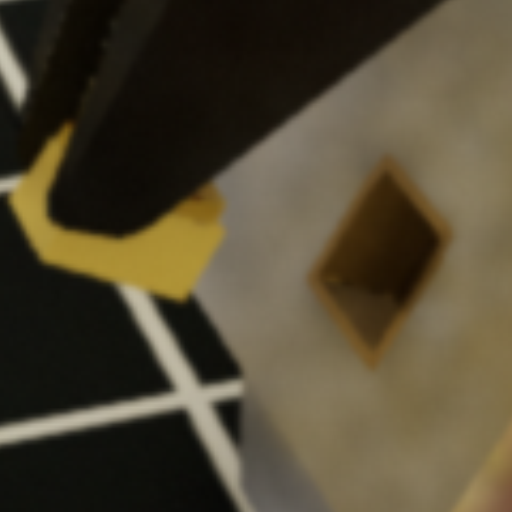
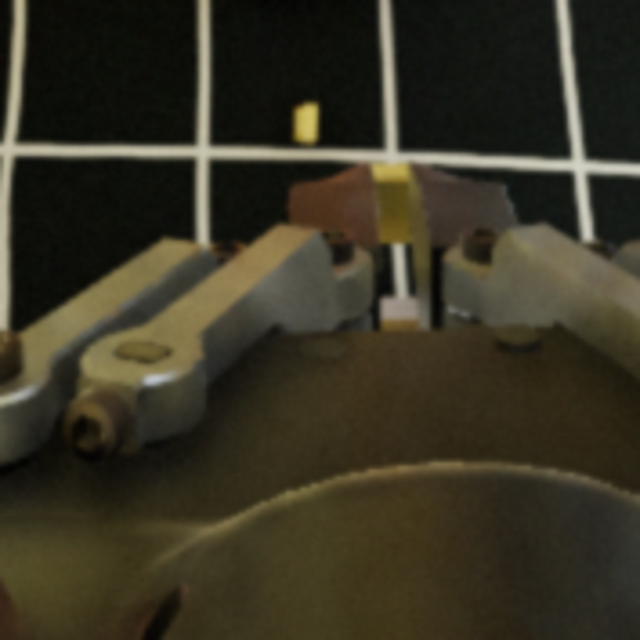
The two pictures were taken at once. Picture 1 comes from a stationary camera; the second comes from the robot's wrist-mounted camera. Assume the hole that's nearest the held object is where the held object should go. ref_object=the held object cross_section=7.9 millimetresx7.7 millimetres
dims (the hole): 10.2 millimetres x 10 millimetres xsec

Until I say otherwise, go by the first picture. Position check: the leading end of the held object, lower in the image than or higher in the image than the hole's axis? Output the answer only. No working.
lower
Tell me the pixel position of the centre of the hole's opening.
(378, 259)
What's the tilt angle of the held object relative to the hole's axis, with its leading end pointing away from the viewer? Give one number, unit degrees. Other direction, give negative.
0
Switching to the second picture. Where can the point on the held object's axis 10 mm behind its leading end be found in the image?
(388, 180)
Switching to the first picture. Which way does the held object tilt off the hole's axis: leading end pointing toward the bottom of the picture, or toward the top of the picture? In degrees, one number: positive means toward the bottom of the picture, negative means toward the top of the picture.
0
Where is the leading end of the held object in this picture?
(190, 227)
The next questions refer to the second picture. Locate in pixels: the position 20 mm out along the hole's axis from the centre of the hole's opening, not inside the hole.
(396, 218)
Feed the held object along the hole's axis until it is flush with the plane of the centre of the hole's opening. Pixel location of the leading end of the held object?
(383, 331)
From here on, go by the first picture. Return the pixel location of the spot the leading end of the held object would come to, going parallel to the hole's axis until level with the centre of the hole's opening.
(380, 281)
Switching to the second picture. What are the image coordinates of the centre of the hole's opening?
(393, 333)
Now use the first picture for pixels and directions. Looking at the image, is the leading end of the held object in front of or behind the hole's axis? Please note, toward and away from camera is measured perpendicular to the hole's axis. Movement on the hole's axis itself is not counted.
in front
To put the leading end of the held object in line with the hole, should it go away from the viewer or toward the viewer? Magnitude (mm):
1 mm away
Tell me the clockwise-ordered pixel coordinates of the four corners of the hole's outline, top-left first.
(383, 166), (444, 240), (373, 354), (316, 276)
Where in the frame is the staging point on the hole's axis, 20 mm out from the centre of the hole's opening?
(145, 192)
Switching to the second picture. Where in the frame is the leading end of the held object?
(386, 237)
